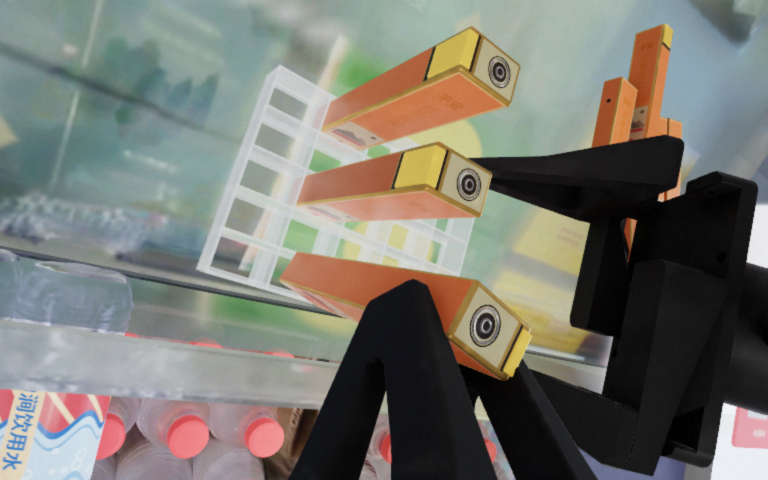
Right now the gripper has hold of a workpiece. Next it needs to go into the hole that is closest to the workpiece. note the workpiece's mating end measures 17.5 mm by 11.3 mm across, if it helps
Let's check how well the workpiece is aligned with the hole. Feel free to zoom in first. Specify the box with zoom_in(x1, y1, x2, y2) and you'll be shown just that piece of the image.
zoom_in(230, 210, 390, 370)
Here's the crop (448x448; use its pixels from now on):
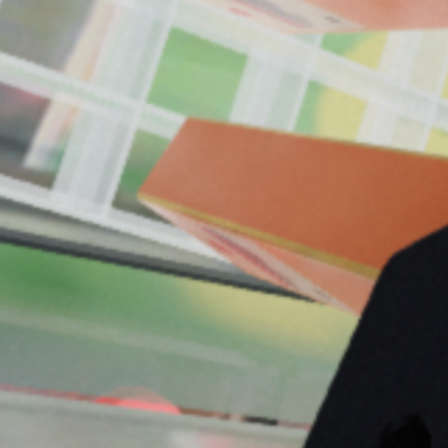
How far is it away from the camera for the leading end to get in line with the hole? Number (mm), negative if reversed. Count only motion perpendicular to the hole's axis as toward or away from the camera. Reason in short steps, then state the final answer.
Leading end at [219, 195], hole at [196, 186]
Gap along the axis ≈ 6.7 mm
Pushed straight in, it lands at [196, 189]
Its miss has a component of 1.3 px away from the camera
Scale that way ≈ 7.79 px/mm
Offset = 1.3 / 7.79 = 0.2 mm
=> -0.2
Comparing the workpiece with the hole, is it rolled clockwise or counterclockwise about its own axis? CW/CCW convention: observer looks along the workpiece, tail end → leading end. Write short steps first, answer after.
Across its leading end, its midline runs from [192, 236] to [245, 154]
Matched to the hole, that would run from [203, 242] to [234, 148]
So it's rolled about 16° clockwise
=> clockwise
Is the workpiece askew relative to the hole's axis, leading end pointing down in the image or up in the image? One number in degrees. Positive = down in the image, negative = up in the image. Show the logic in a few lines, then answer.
Leading end at [219, 195]
30 mm back along its center line: [342, 230]
If it were straight, that would be at [345, 224]
The difference has a component of 5.8 px down in the image
At about 10.57 px/mm, that's 5.8 / 10.57 = 0.5 mm
Its tail end leans asin(0.5 / 30) = 1° that way, so its leading end points up in the image
=> -1
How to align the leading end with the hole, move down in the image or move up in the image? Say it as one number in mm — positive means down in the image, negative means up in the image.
-0.3
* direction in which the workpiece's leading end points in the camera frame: [-0.53, -0.04, 0.84]
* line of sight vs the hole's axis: 23°
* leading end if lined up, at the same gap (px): [218, 191]
